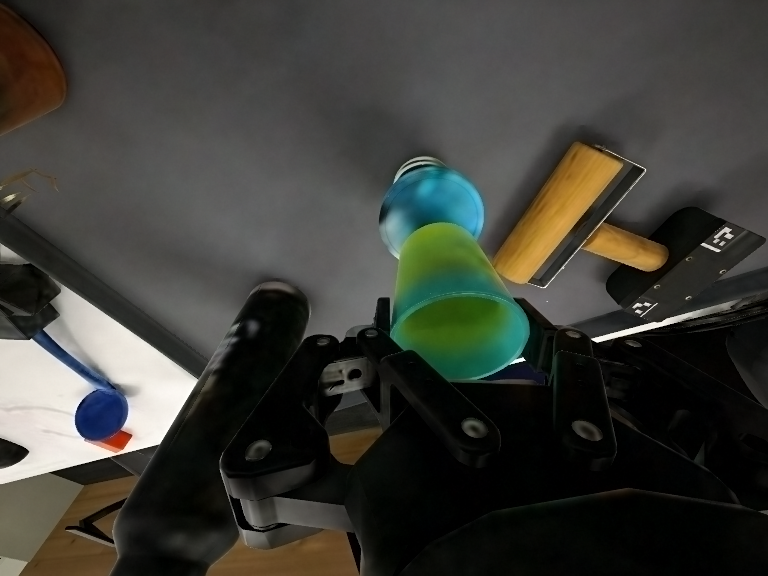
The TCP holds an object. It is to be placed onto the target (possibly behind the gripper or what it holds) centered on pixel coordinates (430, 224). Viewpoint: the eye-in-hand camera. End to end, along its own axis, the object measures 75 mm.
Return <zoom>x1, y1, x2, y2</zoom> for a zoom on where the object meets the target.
<zoom>280, 110, 560, 390</zoom>
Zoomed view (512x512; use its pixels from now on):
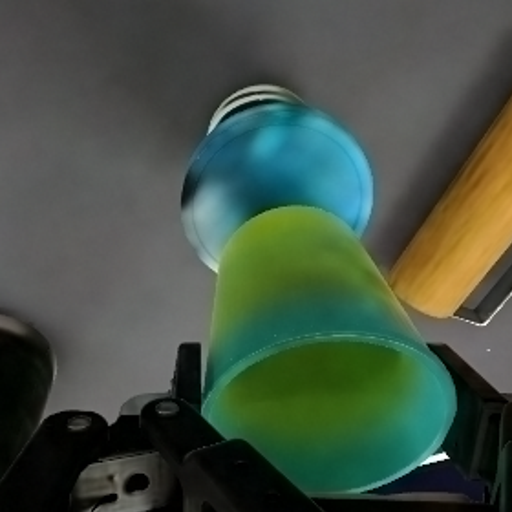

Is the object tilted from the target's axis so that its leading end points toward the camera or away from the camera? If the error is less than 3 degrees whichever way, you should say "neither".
neither

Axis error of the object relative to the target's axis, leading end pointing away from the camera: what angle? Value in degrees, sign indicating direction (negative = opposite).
-2

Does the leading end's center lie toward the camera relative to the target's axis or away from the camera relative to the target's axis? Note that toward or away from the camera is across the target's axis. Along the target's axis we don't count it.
Away

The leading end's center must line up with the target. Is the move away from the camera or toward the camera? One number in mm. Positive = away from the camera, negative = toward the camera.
-14.4

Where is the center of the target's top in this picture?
(275, 209)

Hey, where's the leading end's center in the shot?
(288, 266)

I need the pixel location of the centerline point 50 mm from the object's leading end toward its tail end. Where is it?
(309, 361)

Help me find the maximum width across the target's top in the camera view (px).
196 px

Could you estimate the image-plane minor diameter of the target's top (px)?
174 px

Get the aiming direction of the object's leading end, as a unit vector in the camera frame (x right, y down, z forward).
[0.02, -0.64, 0.77]

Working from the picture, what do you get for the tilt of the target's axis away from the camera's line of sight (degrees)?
27 degrees

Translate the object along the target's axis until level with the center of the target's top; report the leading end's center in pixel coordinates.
(283, 242)

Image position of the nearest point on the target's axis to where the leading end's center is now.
(281, 232)

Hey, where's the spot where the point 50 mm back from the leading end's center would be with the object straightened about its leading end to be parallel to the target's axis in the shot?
(309, 356)

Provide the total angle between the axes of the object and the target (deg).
2 degrees
